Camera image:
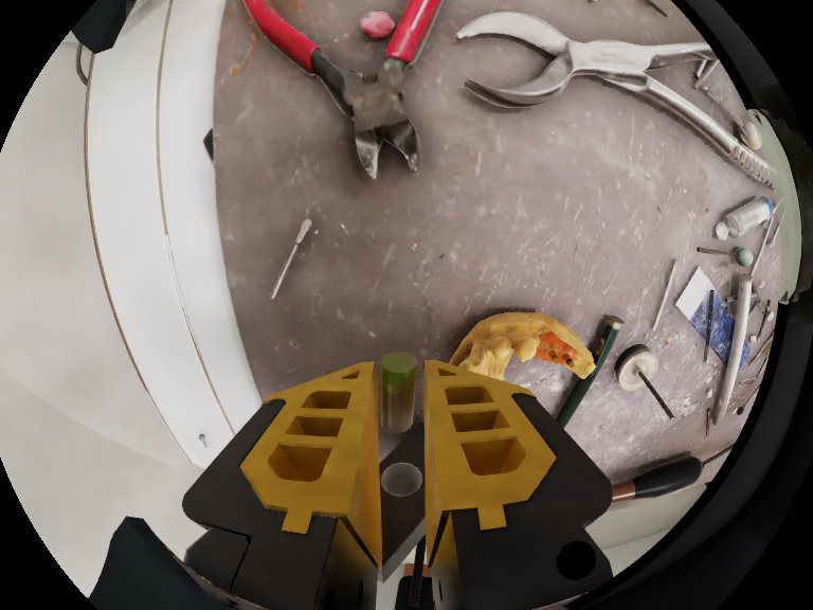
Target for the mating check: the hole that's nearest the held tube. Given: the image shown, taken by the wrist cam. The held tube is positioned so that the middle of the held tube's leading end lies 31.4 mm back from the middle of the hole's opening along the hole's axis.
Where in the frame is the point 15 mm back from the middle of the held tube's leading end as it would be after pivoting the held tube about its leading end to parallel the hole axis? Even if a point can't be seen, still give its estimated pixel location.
x=397, y=390
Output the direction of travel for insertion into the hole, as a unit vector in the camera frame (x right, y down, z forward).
[-0.04, 0.91, 0.41]
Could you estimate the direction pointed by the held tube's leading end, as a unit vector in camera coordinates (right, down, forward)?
[-0.04, 0.92, 0.39]
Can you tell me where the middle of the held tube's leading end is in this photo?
x=396, y=421
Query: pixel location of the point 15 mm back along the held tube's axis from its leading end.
x=397, y=390
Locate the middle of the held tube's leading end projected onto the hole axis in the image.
x=404, y=431
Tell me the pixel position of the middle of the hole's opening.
x=401, y=479
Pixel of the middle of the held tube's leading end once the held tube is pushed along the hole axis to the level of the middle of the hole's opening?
x=395, y=469
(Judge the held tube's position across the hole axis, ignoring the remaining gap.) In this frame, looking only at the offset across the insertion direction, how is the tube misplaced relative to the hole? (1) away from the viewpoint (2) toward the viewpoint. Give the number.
1
